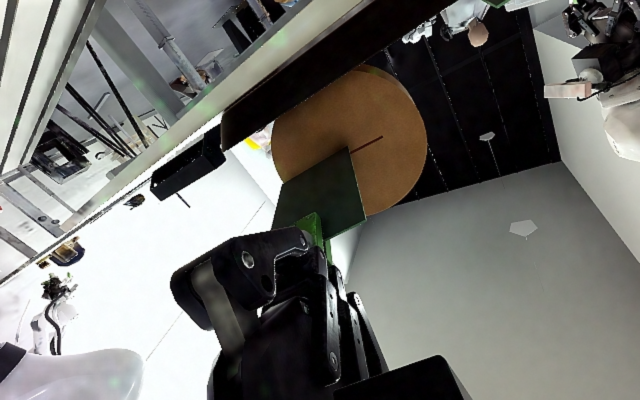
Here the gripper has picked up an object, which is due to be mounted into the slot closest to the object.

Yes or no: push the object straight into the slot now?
No. Swing the object's rear end 9° left and 3° away from the camera, pivoting on its leading end. Shift the object 26.7 mm right and 19.1 mm toward the camera. Then guide it straight in.
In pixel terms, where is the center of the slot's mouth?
(345, 155)
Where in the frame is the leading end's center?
(313, 166)
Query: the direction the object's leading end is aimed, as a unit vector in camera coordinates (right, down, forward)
[0.00, -0.54, 0.84]
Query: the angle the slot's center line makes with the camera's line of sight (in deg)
24
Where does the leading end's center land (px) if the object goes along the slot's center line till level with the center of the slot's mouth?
(314, 163)
